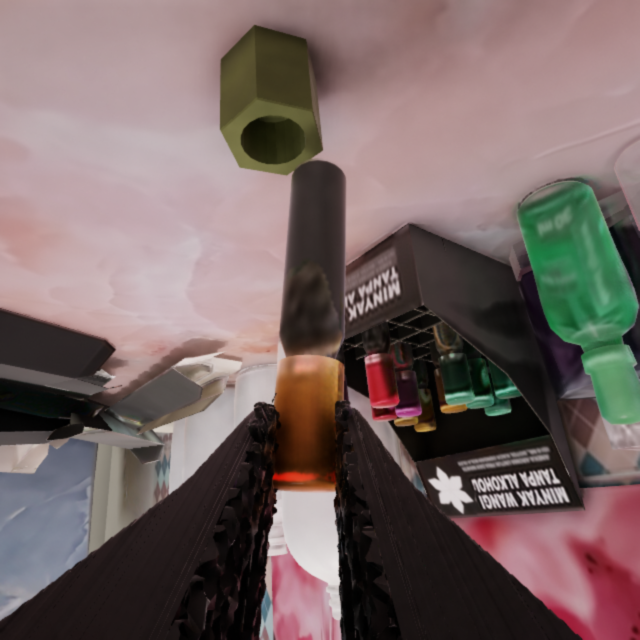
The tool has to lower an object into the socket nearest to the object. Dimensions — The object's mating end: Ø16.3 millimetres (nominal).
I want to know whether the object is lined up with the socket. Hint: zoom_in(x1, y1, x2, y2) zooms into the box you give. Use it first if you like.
zoom_in(110, 50, 490, 430)
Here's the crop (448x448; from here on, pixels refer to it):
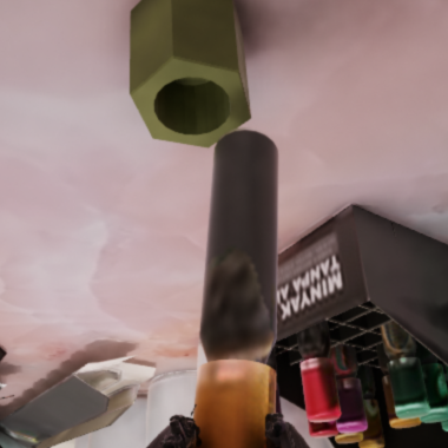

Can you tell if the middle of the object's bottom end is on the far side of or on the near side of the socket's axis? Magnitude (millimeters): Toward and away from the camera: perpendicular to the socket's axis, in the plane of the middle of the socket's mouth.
1.1 mm to the near side

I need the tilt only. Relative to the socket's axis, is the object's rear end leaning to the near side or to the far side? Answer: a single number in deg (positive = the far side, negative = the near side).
-1.8

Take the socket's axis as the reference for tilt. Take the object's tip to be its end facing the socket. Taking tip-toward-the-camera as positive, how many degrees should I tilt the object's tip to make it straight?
1.8 degrees

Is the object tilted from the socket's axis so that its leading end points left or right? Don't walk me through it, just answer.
right

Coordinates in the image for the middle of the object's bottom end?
[246, 150]

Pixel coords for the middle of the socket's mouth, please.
[192, 107]

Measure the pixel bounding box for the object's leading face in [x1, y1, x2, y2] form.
[214, 126, 278, 171]

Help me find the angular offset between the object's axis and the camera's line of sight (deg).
48.1

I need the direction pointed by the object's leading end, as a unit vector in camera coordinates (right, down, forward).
[0.04, -0.91, 0.42]

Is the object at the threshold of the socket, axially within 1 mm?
no

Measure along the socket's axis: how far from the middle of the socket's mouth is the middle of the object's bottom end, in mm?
15.9 mm

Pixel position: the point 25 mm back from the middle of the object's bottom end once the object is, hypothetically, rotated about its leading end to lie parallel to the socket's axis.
[254, 235]

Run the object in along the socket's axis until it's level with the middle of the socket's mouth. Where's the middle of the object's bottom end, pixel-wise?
[241, 101]

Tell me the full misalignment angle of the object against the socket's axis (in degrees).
6.9
